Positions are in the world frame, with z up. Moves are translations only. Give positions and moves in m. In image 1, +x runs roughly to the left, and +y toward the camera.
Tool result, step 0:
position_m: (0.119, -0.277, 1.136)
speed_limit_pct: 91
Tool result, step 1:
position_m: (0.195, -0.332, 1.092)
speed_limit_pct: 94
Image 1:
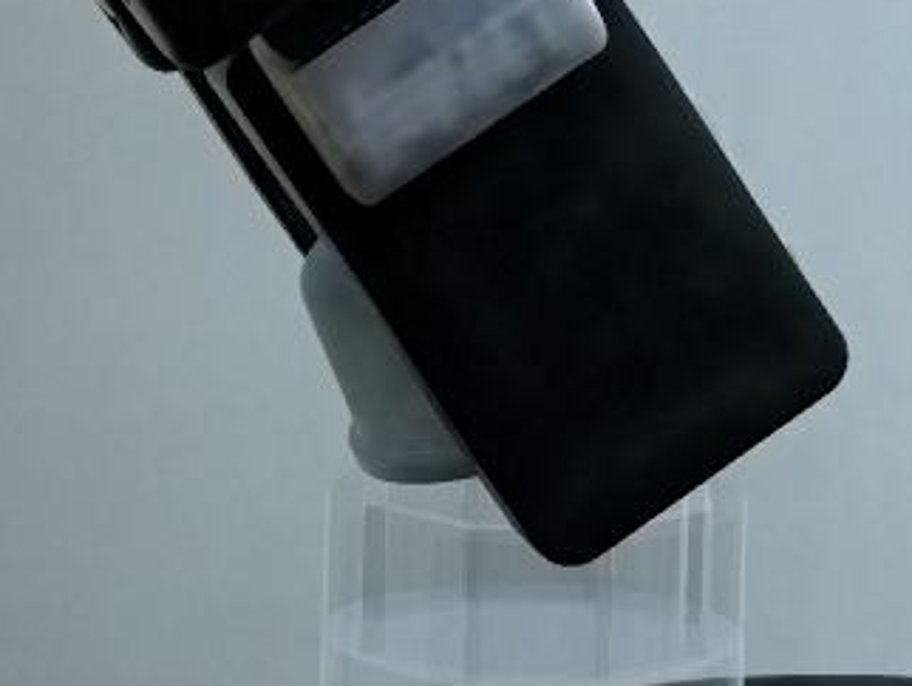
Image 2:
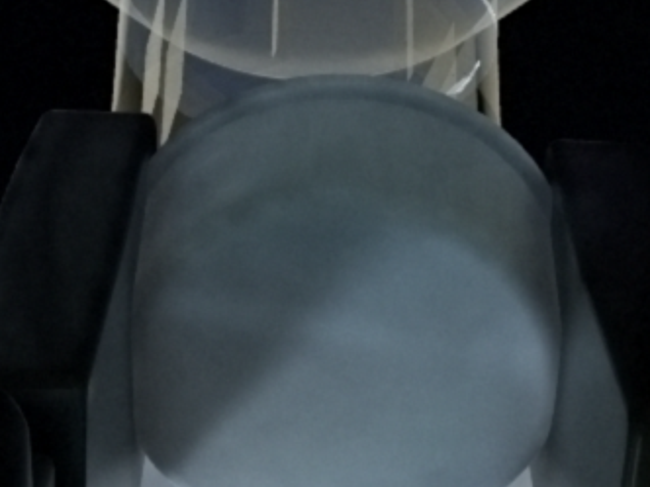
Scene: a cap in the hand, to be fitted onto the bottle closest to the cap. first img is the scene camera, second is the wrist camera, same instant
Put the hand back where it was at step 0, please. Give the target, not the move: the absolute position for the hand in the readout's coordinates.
(0.119, -0.277, 1.136)
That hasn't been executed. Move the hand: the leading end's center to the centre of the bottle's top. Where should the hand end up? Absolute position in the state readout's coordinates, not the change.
(0.197, -0.329, 1.085)
